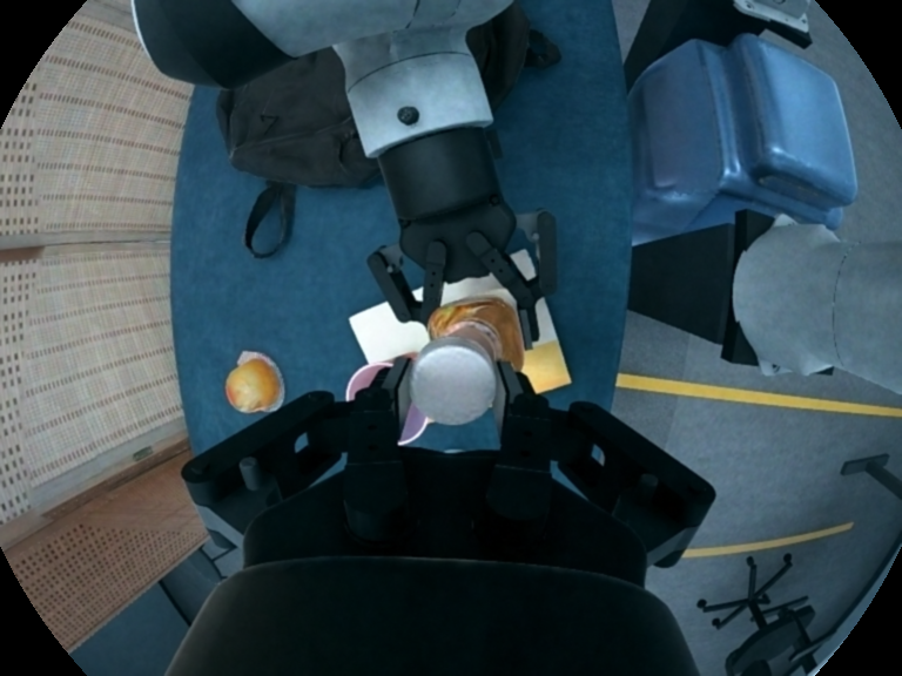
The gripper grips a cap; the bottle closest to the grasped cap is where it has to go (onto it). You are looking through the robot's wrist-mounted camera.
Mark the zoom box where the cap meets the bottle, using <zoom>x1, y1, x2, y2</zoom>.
<zoom>390, 280, 550, 440</zoom>
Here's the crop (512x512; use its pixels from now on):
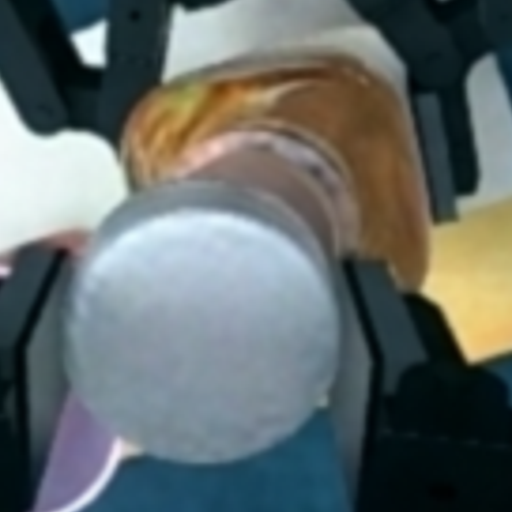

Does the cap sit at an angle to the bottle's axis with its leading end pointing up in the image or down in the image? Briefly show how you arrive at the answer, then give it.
Leading end at (202, 298)
10 mm back along its center line: (201, 325)
If it were straight, that would be at (188, 318)
The difference has a component of 6.8 px down in the image
At about 6.71 px/mm, that's 6.8 / 6.71 = 1.0 mm
Its back end leans asin(1.0 / 10) = 6° that way, so its leading end points up in the image
Final answer: up

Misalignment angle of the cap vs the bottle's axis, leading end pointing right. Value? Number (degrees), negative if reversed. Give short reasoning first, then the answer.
Leading end at (202, 298)
10 mm back along its center line: (201, 325)
If it were straight, that would be at (188, 318)
The difference has a component of 13.0 px right
At about 6.92 px/mm, that's 13.0 / 6.92 = 1.9 mm
Its back end leans asin(1.9 / 10) = 11° that way, so its leading end points left
Final answer: -11

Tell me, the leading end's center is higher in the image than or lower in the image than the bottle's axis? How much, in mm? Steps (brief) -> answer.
Leading end at (202, 298), bottle at (242, 252)
Gap along the axis ≈ 23.0 mm
Pushed straight on, it lands at (230, 260)
Its miss has a component of 8.5 px down in the image
Scale that way ≈ 5.71 px/mm
Offset = 8.5 / 5.71 = 1.5 mm
Final answer: 1.5 mm lower

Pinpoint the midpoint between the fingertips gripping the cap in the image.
(201, 331)

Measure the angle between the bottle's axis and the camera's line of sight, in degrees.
17

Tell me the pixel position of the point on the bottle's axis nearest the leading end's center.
(215, 289)
